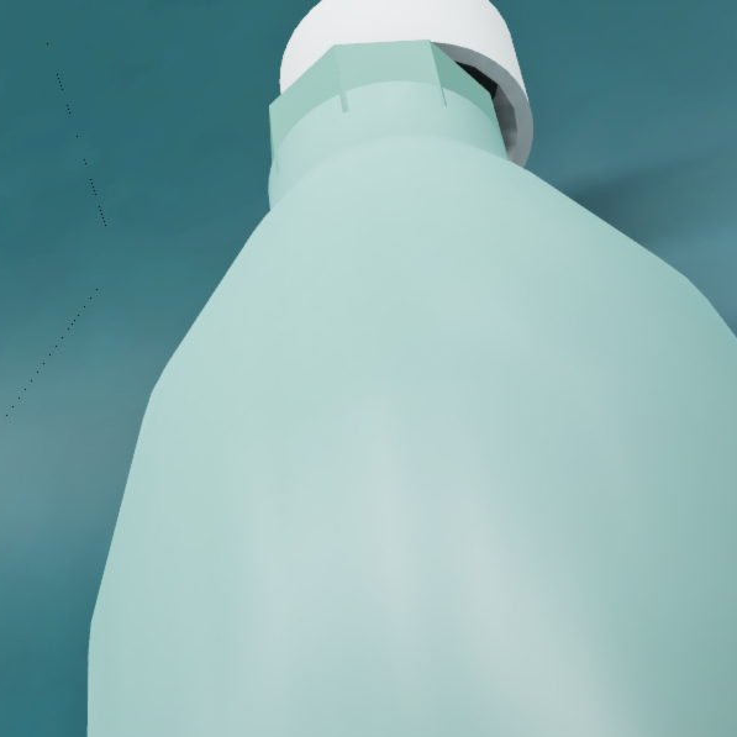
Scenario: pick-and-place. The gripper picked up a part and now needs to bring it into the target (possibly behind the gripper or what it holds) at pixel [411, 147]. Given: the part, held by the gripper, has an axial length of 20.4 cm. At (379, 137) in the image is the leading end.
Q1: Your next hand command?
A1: Tilt the part's rear end 2.4 deg away from the camera, pivoting on its leading end. Shift the part 3.4 mm right and 15.1 mm away from the camera. Then push it straight in.

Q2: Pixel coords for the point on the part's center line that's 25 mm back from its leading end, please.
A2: (410, 298)

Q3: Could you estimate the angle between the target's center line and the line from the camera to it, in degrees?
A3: 40.9 deg

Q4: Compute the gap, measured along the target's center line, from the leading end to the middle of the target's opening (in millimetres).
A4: 14.8 mm

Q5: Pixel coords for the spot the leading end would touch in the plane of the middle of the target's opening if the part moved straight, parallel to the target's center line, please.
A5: (364, 51)

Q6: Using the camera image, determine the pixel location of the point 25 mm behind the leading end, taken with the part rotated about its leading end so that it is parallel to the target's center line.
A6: (407, 306)

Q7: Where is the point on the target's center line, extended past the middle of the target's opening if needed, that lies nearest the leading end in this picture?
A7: (427, 231)

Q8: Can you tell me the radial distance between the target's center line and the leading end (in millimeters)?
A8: 15.5 mm
